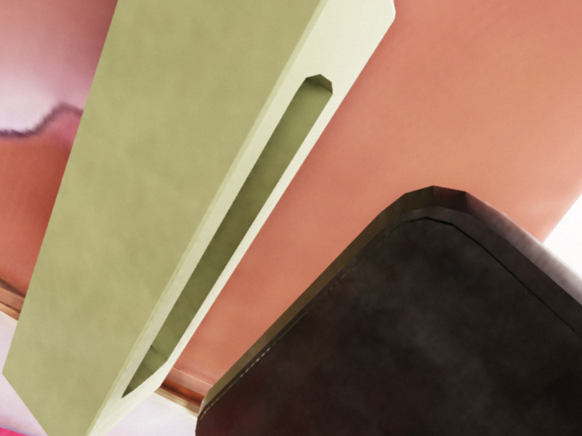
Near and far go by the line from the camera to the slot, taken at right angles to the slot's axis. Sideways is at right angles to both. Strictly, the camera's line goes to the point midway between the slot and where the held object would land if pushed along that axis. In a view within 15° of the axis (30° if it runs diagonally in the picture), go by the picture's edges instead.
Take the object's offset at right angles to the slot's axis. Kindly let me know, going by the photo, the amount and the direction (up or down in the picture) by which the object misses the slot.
Up, 2 mm
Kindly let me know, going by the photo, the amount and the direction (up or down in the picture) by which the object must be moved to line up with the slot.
Down, 2 mm
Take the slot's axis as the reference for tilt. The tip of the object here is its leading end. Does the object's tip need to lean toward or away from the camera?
It needs to lean toward the camera.
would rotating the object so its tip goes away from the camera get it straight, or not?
no
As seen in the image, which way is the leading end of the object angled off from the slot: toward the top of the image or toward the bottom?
top
